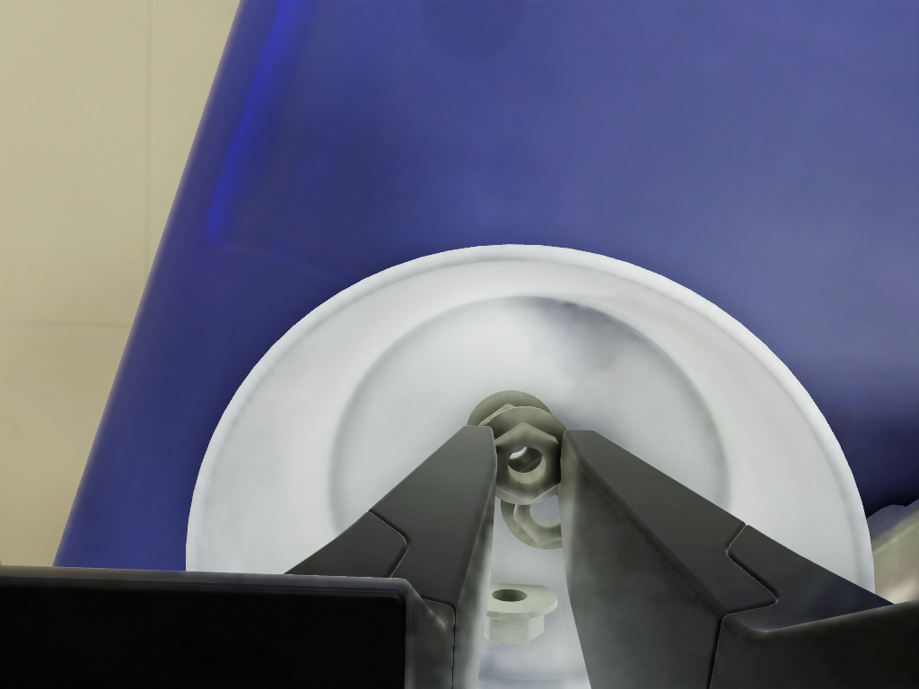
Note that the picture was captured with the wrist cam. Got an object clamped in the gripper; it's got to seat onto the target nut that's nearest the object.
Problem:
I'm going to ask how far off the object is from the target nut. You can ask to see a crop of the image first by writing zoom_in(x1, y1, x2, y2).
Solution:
zoom_in(440, 380, 610, 550)
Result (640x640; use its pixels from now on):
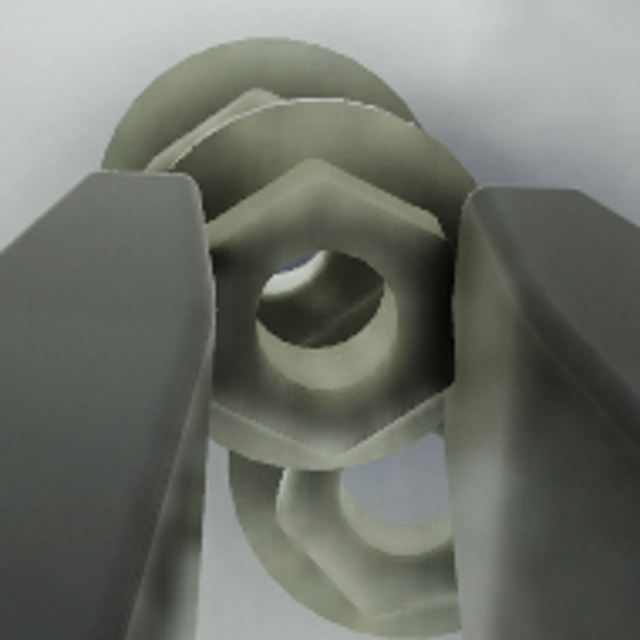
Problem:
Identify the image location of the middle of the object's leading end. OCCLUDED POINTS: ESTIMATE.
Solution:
(315, 280)
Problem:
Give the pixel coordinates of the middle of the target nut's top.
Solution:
(266, 231)
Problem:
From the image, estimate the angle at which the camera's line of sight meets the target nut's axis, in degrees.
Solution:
9°
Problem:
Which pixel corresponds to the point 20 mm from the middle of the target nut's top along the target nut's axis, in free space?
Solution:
(243, 333)
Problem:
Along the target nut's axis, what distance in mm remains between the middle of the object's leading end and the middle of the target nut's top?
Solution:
Unclear from nearly end-on: about 2 to 14 mm. A side view would settle it.
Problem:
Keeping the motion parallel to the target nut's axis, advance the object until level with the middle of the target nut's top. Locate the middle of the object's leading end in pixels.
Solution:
(317, 262)
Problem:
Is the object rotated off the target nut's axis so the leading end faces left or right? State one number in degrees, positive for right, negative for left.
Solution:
-6
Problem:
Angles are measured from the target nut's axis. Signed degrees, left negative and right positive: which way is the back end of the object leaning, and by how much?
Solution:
+6°
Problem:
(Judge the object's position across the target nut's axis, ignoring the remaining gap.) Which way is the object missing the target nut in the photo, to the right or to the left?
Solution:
It's missing it to the right.
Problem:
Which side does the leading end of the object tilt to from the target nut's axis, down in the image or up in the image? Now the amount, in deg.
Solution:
up, 6°
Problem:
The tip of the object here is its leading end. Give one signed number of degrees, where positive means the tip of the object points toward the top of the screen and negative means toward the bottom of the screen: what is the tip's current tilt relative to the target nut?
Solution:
6
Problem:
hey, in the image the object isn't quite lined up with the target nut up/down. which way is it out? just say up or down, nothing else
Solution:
down
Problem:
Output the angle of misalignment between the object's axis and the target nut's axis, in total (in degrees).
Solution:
8°
